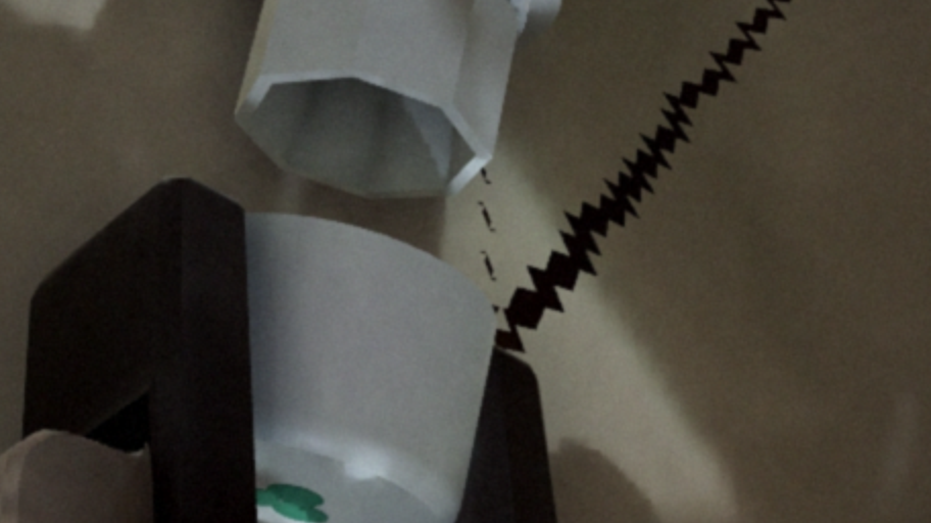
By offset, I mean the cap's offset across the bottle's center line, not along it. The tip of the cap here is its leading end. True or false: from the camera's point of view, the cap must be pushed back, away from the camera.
True
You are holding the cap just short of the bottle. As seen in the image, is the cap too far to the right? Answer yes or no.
Yes
